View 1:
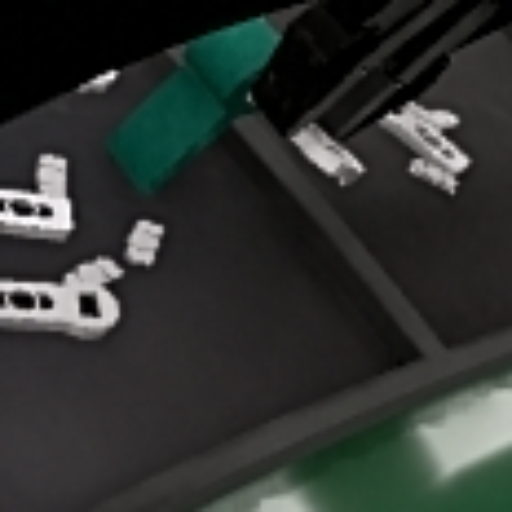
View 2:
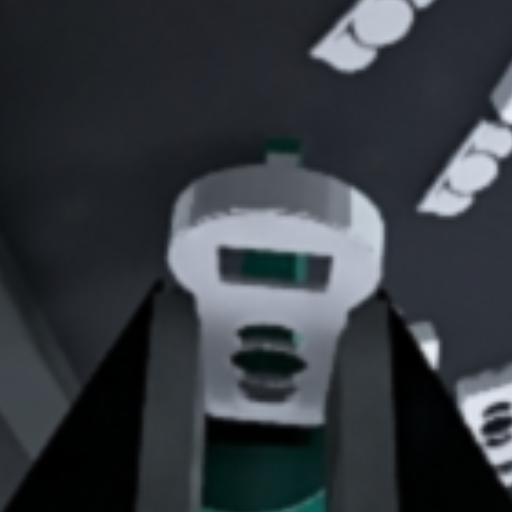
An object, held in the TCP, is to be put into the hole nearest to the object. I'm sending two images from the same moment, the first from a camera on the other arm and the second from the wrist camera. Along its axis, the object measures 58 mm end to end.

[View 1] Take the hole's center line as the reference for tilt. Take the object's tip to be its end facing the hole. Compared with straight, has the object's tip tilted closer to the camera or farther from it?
Farther from the camera.

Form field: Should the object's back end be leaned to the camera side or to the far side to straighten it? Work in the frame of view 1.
The back end should be leaned 8° to the far side.

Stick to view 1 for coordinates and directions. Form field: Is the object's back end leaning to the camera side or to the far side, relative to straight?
The back end leans 8° to the camera side.

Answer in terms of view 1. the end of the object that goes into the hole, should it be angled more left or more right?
right

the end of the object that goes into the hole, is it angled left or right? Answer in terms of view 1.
left

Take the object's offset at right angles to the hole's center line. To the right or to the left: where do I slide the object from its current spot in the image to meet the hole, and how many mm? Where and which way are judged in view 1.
To the right, 2.5 mm

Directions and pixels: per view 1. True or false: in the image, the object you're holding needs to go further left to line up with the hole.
False

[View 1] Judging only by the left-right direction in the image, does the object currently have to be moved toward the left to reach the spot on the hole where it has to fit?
No

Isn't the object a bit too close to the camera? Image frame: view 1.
Yes

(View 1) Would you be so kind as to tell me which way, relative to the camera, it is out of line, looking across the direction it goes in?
Toward the camera

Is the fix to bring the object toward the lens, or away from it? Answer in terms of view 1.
Away from the lens, 1.9 mm.
